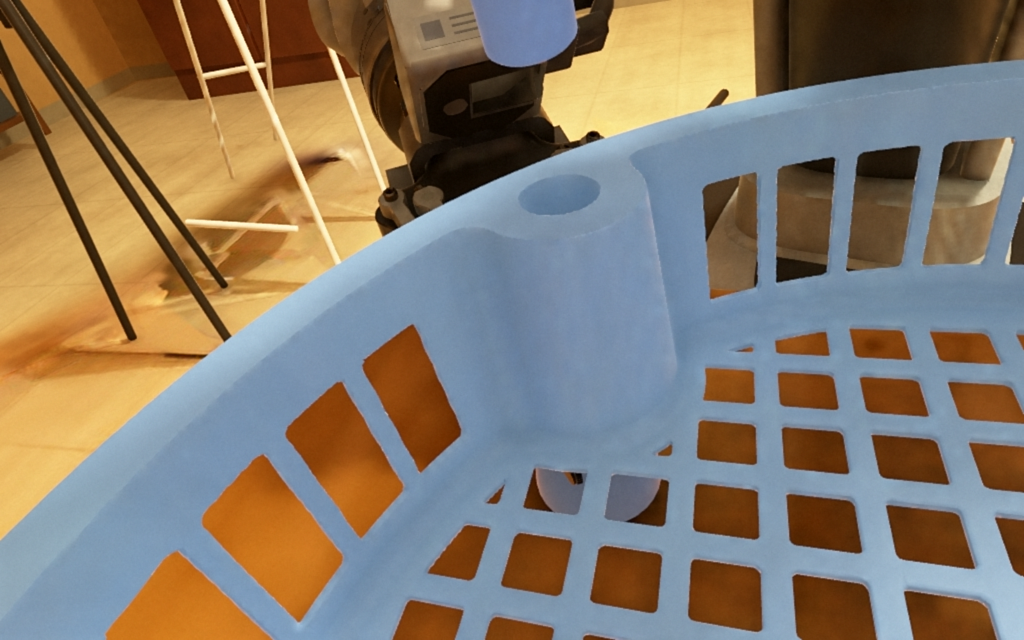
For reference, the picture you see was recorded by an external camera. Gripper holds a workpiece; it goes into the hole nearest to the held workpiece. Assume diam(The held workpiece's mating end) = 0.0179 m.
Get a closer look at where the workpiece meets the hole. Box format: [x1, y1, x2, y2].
[420, 0, 760, 340]
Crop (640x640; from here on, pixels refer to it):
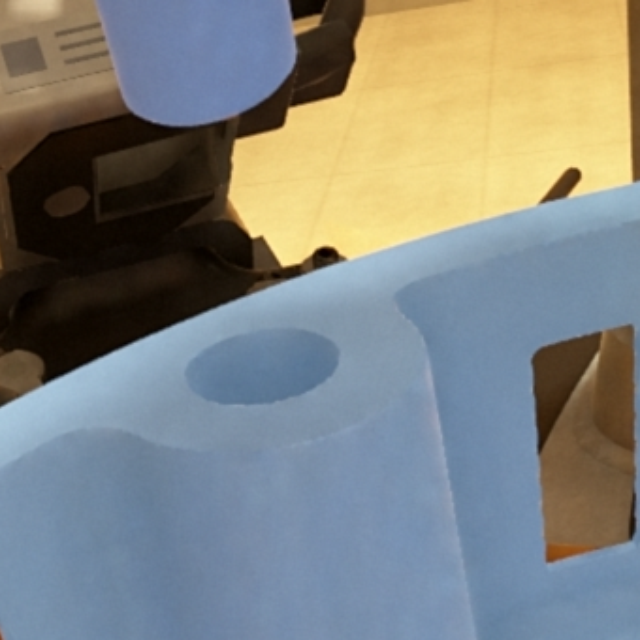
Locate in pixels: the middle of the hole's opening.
x=261, y=364
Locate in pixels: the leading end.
x=210, y=80
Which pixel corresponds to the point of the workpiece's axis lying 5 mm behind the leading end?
x=199, y=32
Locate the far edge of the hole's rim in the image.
x=256, y=330
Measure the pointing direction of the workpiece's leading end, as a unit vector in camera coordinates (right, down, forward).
[0.24, 0.60, 0.76]
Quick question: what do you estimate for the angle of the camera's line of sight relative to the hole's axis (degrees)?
62
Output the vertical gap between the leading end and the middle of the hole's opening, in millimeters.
33.6
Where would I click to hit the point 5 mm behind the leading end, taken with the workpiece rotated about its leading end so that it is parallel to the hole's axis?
x=202, y=28
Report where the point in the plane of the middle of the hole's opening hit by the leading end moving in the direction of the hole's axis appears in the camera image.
x=252, y=375
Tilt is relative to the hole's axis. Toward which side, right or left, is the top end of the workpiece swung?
left
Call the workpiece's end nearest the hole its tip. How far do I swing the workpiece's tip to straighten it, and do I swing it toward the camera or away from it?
13°, toward the camera
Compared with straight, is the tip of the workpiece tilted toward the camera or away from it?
The tip is tilted 13° away from the camera.
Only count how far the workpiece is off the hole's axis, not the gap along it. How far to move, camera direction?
2.2 mm away from the camera.
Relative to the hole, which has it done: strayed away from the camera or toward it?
toward
